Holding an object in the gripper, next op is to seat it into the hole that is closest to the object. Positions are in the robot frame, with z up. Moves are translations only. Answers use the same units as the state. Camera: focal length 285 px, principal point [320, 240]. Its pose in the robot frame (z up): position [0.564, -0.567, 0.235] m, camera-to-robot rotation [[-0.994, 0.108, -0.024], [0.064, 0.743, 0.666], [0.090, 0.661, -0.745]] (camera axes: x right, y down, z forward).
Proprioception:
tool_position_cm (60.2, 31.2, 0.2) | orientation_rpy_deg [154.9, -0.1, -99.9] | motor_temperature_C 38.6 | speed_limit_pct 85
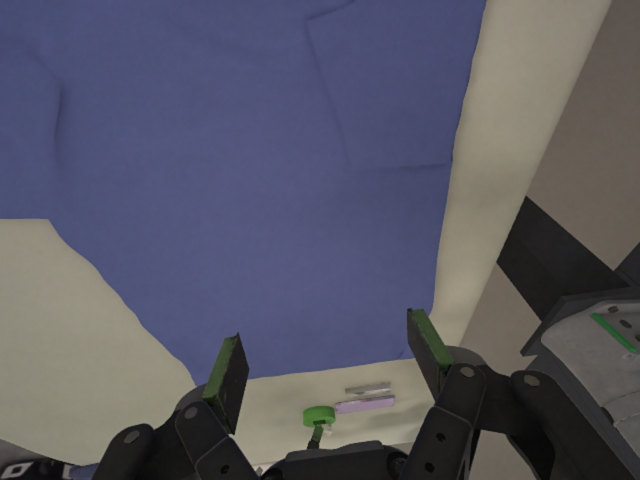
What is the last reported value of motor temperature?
38.6 C
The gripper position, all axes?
(60.2, 31.2, 0.2)
